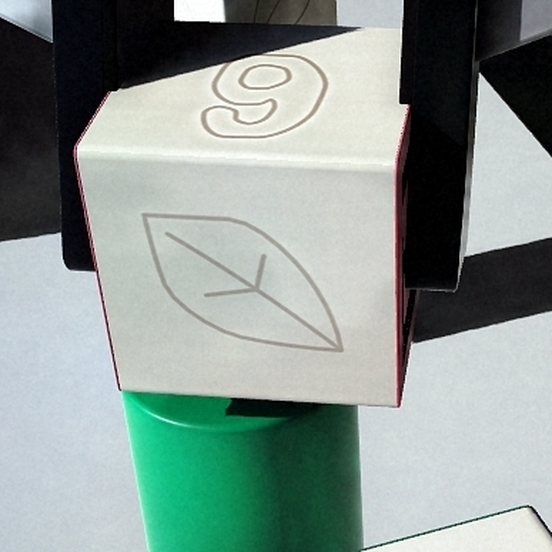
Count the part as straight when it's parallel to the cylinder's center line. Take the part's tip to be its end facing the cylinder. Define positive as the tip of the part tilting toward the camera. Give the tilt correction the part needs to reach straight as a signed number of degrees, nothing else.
5
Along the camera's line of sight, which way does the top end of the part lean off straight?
Toward the camera
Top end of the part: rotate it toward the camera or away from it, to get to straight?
Away
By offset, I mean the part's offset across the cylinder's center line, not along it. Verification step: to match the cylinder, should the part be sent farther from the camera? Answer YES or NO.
YES
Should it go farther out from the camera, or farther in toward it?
Farther out from the camera, 4.6 mm.
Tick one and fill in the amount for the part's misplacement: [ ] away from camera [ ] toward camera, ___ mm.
Toward camera, 4.6 mm
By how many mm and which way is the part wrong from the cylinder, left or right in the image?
5.6 mm right
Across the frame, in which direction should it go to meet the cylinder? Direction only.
left
